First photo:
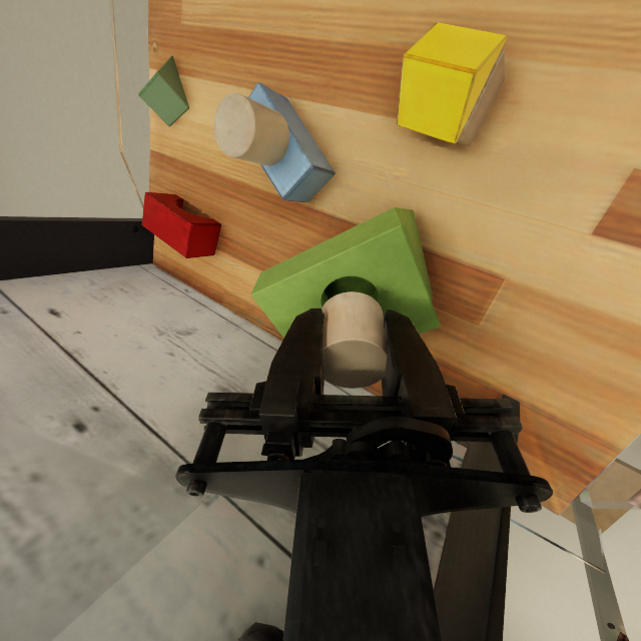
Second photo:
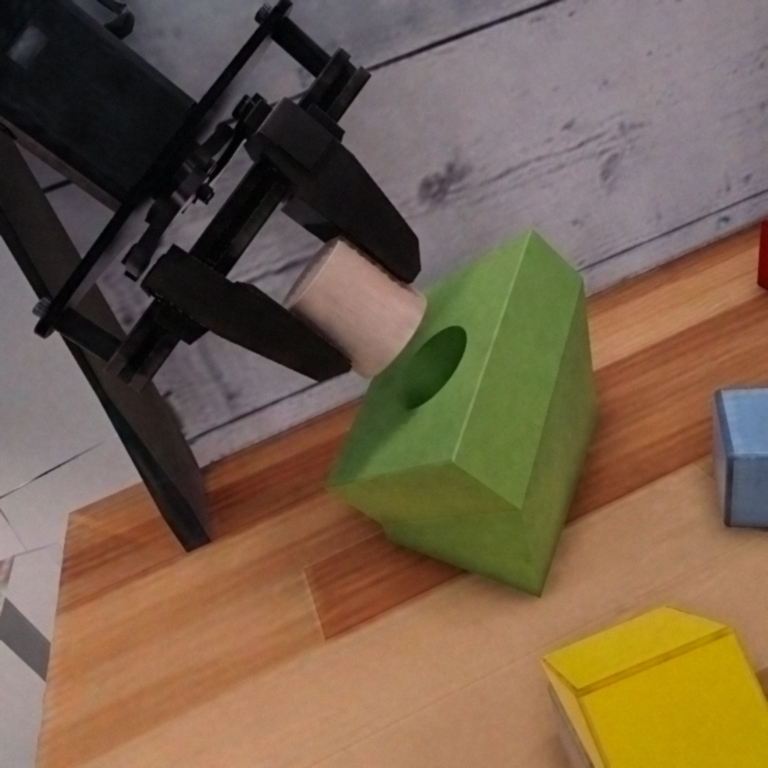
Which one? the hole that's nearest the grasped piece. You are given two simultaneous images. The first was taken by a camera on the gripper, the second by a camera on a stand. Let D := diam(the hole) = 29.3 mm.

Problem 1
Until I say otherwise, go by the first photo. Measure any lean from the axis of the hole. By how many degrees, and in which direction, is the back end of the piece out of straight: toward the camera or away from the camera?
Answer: 4.1°, away from the camera
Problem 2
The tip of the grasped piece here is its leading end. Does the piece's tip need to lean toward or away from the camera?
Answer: It needs to lean away from the camera.
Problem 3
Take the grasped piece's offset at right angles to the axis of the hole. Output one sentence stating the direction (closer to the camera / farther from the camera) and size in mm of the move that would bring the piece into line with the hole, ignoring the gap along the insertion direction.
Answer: Move it 2 mm farther from the camera.
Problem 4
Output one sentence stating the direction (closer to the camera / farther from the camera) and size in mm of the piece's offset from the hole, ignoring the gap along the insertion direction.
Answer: The piece is 2 mm closer to the camera.
